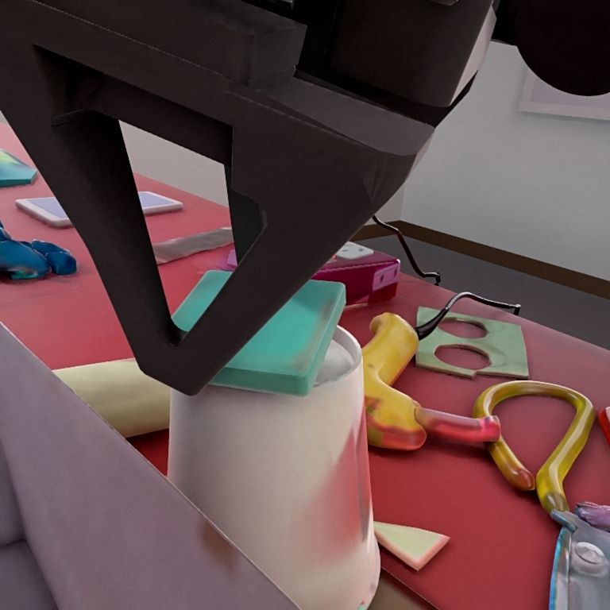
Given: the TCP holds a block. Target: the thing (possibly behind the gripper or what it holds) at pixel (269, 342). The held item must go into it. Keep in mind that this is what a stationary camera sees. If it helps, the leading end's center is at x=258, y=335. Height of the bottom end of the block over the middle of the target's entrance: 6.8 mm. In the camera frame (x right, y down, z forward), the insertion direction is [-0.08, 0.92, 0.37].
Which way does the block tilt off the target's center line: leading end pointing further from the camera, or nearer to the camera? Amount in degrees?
9 degrees further

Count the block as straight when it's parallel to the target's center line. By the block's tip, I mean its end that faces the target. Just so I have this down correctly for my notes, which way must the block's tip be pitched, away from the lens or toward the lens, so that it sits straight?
Toward

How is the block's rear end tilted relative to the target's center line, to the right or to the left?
Left

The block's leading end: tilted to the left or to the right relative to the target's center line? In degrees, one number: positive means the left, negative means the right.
-4

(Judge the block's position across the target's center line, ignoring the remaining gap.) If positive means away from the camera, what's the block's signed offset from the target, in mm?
-10.5 mm

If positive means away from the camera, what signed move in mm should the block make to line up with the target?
+10.5 mm

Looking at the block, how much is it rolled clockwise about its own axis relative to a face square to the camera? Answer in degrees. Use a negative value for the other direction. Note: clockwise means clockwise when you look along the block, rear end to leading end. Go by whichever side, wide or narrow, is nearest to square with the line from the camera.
16
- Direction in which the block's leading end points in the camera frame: [-0.02, 0.86, 0.51]
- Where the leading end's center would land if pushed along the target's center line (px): x=257, y=358
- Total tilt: 9 degrees
